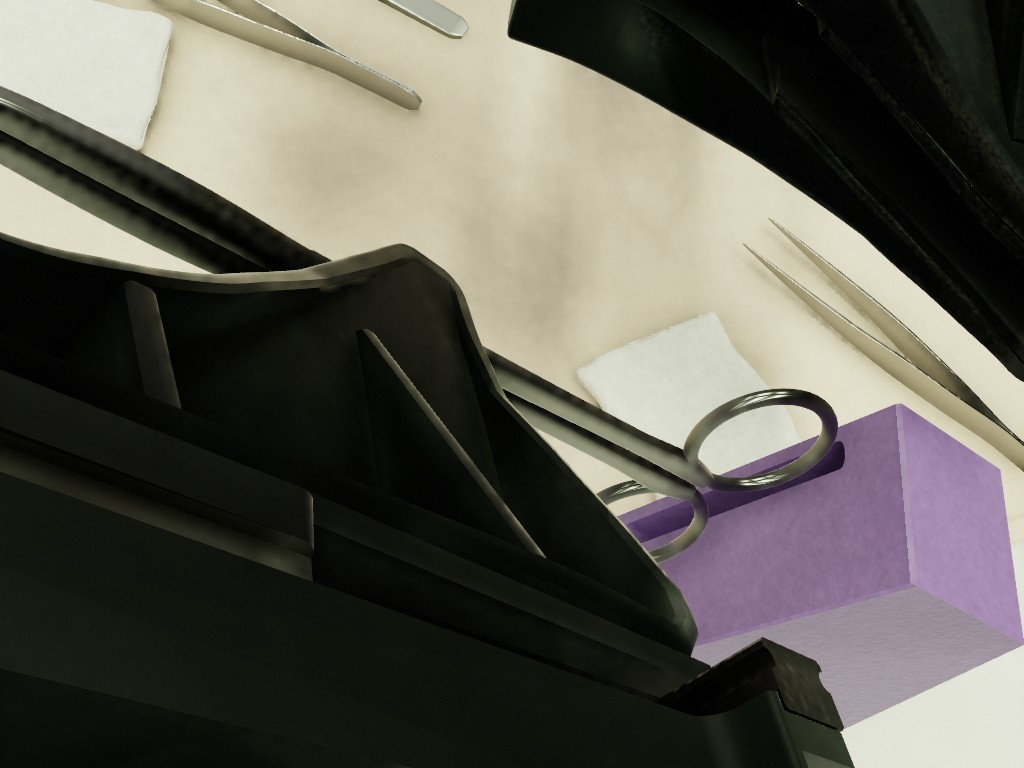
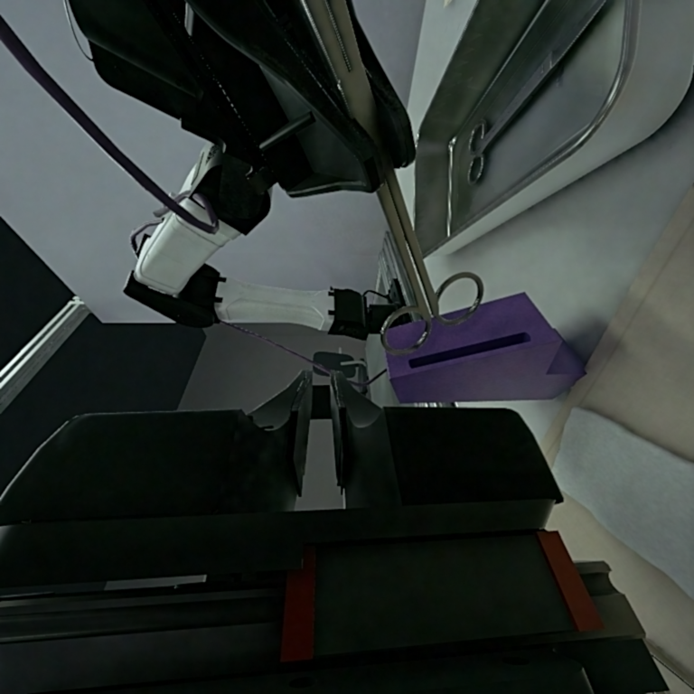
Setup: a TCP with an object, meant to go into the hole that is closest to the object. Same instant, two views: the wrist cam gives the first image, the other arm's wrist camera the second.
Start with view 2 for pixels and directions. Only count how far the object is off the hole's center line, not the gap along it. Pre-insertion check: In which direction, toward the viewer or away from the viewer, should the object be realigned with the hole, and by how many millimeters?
Toward the viewer, 6 mm

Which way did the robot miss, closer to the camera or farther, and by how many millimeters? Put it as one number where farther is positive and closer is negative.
+6 mm

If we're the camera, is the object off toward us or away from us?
away from us

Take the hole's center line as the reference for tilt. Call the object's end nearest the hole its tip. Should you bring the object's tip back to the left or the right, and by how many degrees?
The left, 9°

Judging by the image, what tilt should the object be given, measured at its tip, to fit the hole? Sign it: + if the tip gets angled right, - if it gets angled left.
-9°

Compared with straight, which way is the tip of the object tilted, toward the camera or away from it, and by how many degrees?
Toward the camera, 4°

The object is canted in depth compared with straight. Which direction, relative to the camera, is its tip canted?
Toward the camera

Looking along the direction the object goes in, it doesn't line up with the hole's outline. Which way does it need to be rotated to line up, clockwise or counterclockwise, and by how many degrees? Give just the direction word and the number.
clockwise 18

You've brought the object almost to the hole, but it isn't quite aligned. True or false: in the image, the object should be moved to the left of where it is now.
False

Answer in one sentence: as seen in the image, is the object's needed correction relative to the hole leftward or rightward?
Its needed correction is rightward.
